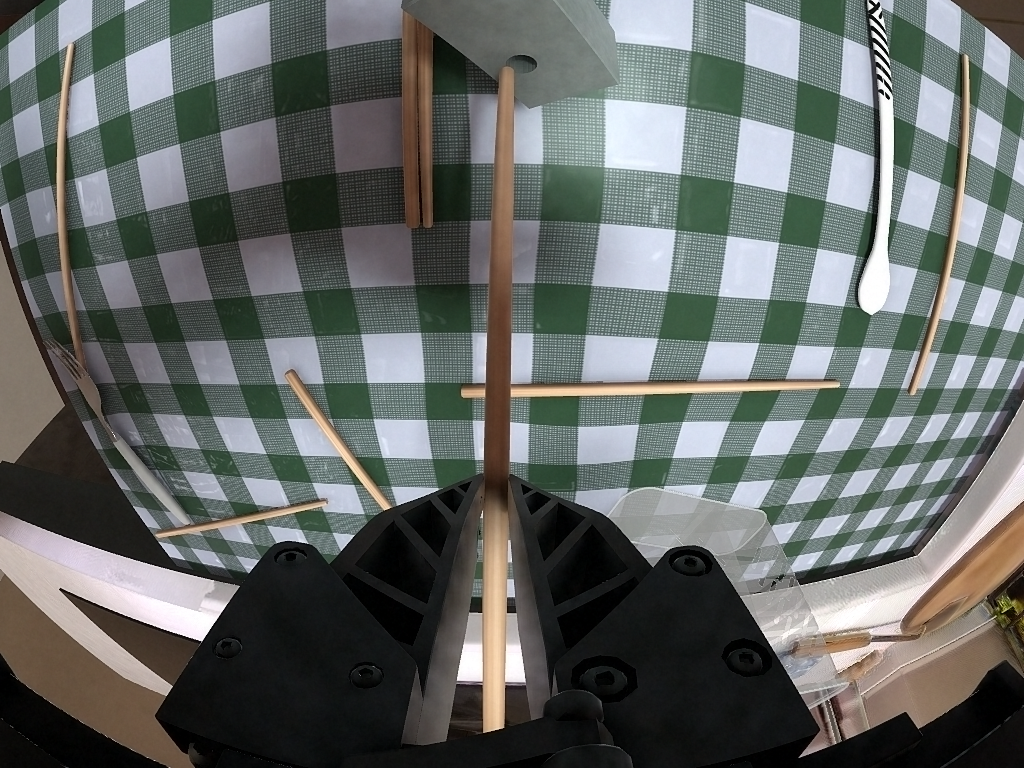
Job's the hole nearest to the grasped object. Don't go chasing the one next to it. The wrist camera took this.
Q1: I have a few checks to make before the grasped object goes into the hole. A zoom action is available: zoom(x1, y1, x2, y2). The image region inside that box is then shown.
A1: zoom(460, 40, 570, 150)
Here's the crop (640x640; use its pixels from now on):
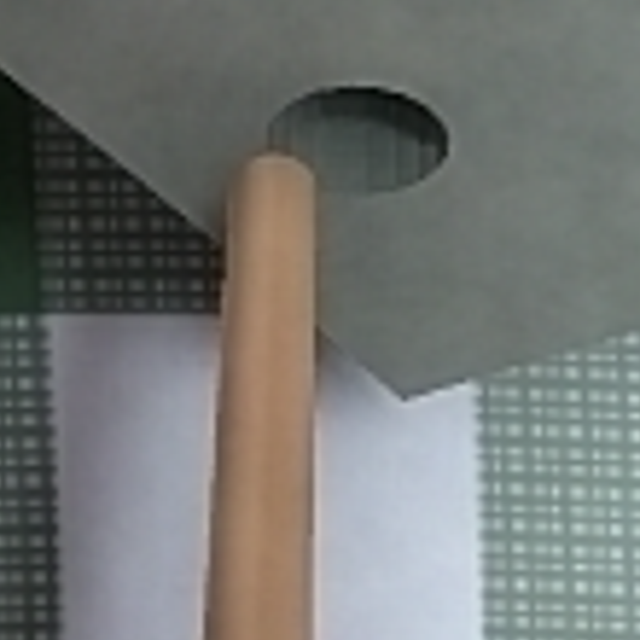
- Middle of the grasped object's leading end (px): (273, 169)
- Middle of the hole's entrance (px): (357, 142)
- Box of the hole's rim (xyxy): [266, 87, 448, 194]
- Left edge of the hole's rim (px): (265, 139)
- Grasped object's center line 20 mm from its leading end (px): (263, 462)
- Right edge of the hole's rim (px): (449, 145)
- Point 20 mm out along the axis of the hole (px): (351, 436)
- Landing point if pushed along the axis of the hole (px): (274, 137)
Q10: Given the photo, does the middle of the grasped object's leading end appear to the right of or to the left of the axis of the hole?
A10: Left
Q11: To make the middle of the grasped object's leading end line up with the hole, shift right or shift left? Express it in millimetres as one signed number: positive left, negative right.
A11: -4.3
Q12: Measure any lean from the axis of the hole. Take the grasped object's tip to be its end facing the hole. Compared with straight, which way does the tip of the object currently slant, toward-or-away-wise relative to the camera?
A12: Away from the camera
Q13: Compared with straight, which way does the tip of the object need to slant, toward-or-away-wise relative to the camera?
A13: Toward the camera
